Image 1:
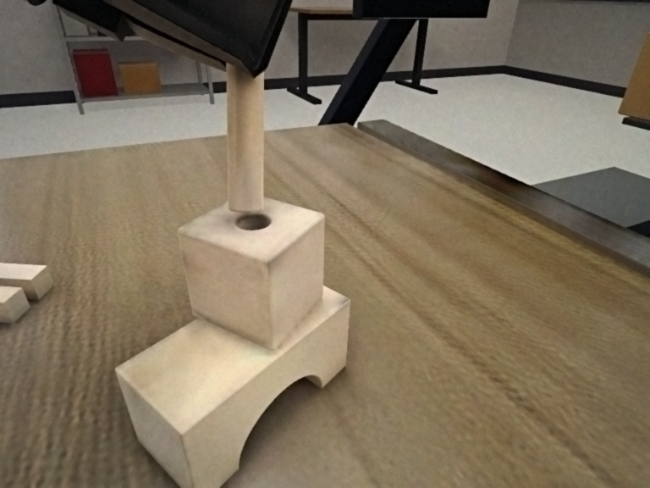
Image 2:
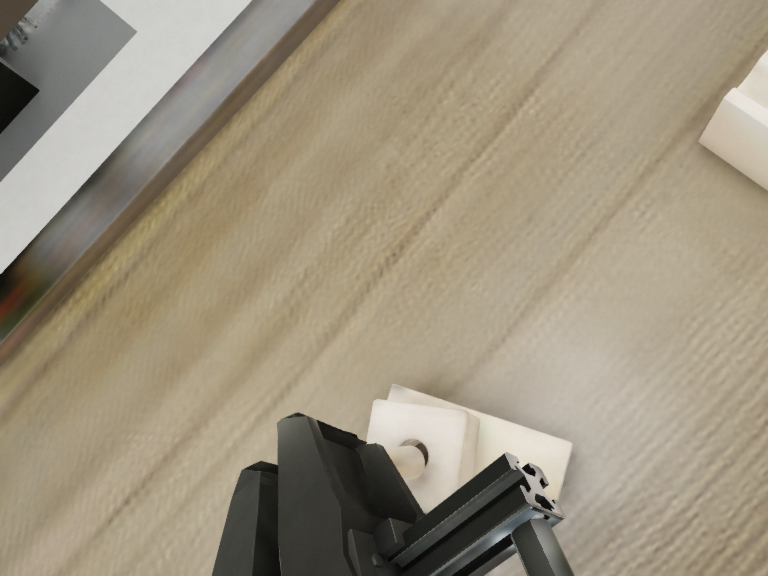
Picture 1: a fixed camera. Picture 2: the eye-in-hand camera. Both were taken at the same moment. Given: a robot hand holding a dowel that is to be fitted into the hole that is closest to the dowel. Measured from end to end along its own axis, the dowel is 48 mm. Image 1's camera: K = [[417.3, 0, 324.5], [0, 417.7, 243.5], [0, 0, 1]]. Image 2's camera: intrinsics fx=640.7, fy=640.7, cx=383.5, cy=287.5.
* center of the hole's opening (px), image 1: (253, 221)
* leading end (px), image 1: (245, 210)
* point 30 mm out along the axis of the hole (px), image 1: (245, 108)
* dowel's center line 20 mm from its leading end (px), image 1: (245, 133)
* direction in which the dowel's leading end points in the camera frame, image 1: [-0.04, 0.98, 0.22]
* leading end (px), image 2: (411, 462)
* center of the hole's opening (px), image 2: (412, 456)
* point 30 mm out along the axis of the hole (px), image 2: (384, 453)
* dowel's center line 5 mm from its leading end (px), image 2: (402, 463)
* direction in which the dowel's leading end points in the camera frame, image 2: [0.55, 0.14, 0.83]
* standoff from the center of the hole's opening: 3.2 mm
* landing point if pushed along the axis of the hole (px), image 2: (414, 462)
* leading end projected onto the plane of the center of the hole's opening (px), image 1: (246, 220)

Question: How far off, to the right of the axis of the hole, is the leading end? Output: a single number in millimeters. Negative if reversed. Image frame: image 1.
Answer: -1.8

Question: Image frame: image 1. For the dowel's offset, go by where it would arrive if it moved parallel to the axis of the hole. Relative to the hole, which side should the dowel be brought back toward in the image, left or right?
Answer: Right

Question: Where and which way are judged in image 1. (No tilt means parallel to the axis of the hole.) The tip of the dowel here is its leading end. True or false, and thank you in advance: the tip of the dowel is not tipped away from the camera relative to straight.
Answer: True

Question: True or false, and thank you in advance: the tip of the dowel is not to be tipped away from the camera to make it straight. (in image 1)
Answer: False

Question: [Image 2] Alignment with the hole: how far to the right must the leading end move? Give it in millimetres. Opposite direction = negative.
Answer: -0.5

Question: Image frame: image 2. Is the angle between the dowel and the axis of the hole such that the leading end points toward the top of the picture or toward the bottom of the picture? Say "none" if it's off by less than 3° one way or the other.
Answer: up

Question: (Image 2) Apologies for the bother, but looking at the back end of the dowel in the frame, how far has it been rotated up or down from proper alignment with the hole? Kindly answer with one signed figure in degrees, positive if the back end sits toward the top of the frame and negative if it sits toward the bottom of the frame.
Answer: -5°
